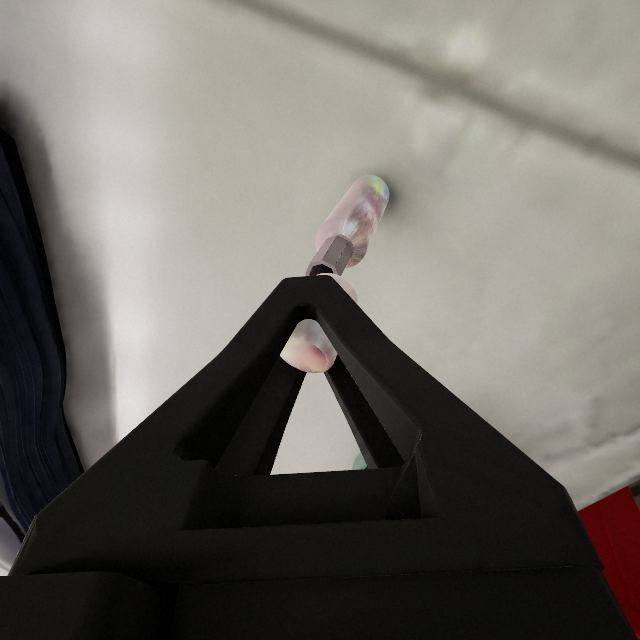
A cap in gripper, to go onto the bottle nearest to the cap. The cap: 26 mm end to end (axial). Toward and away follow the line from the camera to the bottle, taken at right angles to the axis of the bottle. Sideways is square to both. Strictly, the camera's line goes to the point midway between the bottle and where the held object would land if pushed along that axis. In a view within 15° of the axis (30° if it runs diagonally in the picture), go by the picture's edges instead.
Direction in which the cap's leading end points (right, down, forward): [0.33, -0.69, 0.64]
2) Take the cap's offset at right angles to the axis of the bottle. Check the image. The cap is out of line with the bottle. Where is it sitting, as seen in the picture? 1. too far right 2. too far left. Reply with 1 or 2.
1
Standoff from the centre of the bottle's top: 16.6 mm
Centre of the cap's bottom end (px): (333, 292)
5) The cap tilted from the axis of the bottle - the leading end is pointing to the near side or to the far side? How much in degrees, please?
Near side, 12°
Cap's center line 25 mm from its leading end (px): (304, 352)
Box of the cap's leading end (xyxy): [308, 271, 358, 312]
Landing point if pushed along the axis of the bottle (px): (344, 268)
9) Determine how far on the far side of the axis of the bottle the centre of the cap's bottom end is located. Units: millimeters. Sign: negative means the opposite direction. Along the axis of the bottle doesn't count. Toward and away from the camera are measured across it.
-7.1
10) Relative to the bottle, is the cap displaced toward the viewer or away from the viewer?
Toward the viewer
